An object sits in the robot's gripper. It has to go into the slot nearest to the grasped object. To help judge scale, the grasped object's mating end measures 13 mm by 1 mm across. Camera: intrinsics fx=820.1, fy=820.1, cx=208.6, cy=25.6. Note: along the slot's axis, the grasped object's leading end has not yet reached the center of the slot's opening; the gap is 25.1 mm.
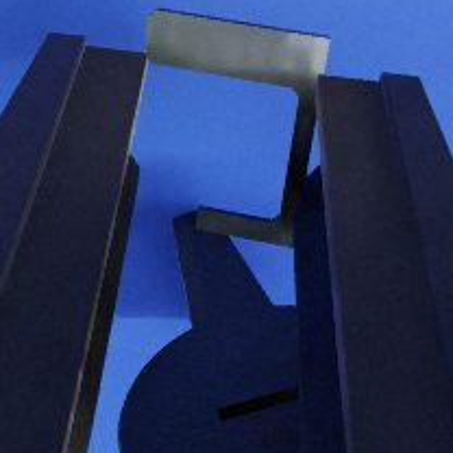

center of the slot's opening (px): [268, 400]
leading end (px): [244, 236]
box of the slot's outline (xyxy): [216, 380, 321, 421]
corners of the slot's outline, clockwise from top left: [216, 409], [315, 380], [321, 392], [220, 421]
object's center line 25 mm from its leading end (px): [271, 59]
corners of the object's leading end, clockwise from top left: [197, 224], [294, 244], [293, 248], [195, 228]
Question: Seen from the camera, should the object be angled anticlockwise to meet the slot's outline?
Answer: Yes
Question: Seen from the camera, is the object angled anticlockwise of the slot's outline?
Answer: No
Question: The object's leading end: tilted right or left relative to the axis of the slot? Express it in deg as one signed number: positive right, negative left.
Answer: -15
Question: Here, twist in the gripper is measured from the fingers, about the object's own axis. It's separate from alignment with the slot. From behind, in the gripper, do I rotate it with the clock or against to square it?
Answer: against
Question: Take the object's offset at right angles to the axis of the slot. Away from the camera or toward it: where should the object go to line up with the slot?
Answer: Toward it
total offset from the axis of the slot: 1.6 mm
